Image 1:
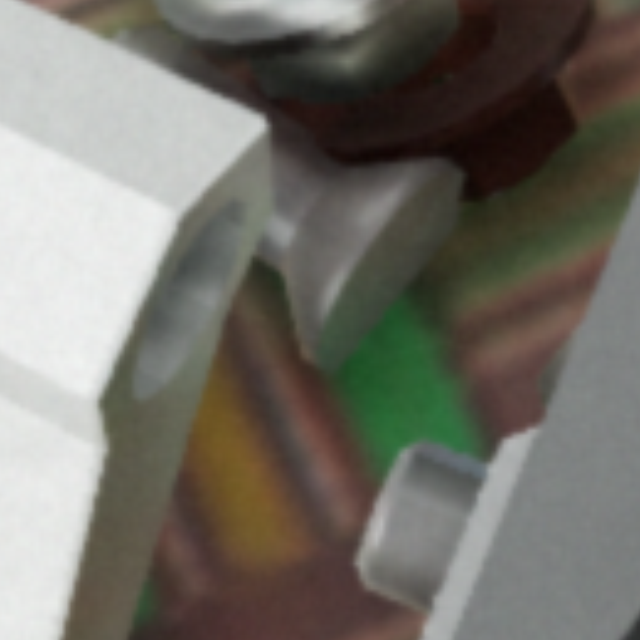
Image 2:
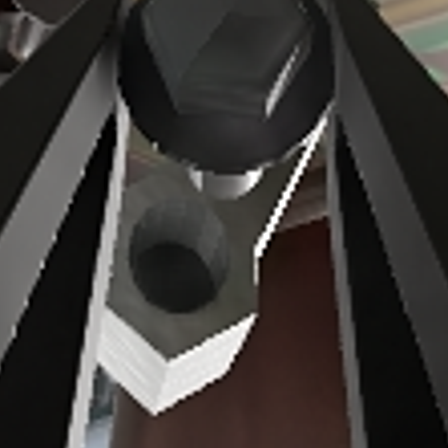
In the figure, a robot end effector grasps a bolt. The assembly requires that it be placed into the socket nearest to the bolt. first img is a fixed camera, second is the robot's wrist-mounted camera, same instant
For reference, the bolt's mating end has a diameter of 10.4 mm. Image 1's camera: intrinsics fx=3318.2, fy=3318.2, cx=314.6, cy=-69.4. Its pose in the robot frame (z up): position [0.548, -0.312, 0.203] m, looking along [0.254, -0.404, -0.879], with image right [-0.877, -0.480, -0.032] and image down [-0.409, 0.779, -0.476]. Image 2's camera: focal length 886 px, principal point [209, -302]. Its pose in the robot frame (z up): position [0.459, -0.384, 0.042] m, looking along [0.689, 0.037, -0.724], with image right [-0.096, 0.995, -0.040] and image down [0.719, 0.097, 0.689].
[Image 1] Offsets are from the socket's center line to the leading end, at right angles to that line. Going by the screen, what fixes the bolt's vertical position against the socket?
Bring it higher
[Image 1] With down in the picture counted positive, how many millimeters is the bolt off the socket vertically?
6.2 mm
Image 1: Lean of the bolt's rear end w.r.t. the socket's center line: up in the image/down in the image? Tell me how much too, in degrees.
4° up
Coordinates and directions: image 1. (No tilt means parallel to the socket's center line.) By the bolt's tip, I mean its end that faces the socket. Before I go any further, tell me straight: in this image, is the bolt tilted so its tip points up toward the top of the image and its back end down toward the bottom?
No
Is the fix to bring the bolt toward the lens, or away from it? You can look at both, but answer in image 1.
Toward the lens, 5.2 mm.
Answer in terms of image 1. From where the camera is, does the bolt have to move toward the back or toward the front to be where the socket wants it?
front
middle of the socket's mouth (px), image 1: [190, 300]
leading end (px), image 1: [380, 506]
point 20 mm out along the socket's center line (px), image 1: [466, 439]
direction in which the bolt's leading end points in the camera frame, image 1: [-0.92, -0.36, 0.16]
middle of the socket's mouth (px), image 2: [179, 252]
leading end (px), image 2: [224, 160]
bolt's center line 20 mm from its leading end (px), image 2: [226, 86]
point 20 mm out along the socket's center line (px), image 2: [190, 205]
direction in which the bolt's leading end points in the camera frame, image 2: [0.00, 0.76, 0.64]
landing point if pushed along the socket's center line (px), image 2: [212, 201]
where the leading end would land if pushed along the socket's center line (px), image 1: [163, 394]
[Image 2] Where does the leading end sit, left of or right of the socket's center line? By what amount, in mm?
2.6 mm right
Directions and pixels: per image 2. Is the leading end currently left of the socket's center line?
no
